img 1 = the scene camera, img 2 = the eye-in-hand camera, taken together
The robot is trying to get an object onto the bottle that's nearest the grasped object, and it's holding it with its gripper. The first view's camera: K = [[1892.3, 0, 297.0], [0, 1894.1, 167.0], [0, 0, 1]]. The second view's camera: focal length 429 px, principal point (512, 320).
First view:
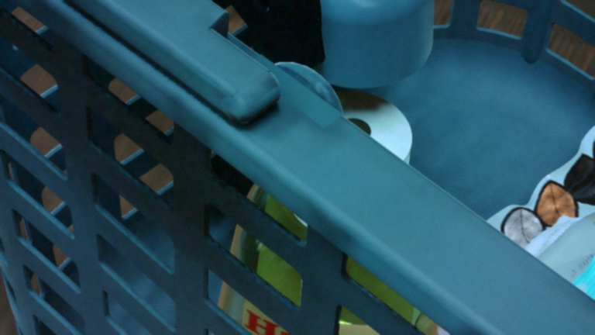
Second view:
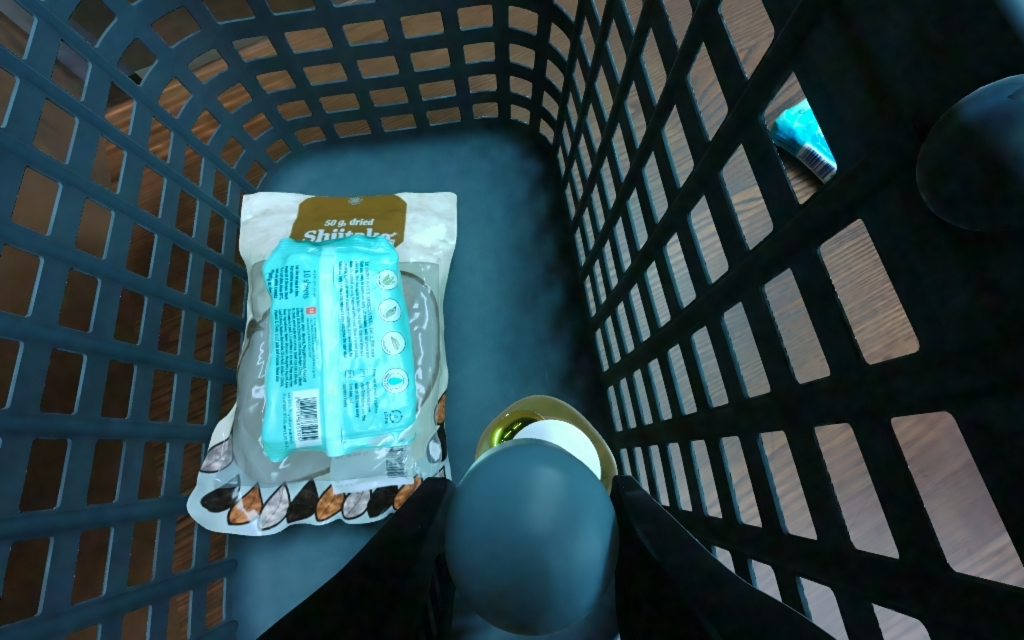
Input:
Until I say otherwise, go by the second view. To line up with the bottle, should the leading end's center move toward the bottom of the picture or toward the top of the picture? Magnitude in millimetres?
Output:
9 mm up
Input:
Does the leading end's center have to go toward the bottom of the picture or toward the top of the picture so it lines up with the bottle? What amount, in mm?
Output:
9 mm up
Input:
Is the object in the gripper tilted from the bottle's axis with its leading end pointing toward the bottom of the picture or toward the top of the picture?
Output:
Up
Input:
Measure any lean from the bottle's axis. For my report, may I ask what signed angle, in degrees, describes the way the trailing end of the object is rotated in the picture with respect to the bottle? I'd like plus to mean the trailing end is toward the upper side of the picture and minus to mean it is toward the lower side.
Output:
-5°
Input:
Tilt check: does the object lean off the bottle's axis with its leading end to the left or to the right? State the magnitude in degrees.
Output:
2 degrees left
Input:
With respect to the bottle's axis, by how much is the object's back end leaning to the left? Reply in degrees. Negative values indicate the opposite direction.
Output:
-2
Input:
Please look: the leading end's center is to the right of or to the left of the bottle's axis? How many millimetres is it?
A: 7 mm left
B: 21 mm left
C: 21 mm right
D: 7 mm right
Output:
A
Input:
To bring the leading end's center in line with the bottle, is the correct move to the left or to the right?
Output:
Right
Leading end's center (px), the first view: (359, 38)
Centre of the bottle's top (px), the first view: (354, 130)
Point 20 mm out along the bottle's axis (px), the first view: (363, 70)
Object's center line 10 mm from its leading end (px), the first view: (360, 6)
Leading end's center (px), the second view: (527, 513)
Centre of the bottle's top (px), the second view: (551, 469)
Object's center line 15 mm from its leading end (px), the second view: (530, 528)
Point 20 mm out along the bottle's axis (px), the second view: (555, 471)
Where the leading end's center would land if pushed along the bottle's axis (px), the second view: (528, 505)
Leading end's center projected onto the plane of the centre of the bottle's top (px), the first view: (351, 95)
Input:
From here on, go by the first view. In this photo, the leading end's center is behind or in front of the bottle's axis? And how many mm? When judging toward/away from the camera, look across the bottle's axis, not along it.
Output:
11 mm behind
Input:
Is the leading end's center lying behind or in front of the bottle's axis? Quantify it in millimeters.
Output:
11 mm behind
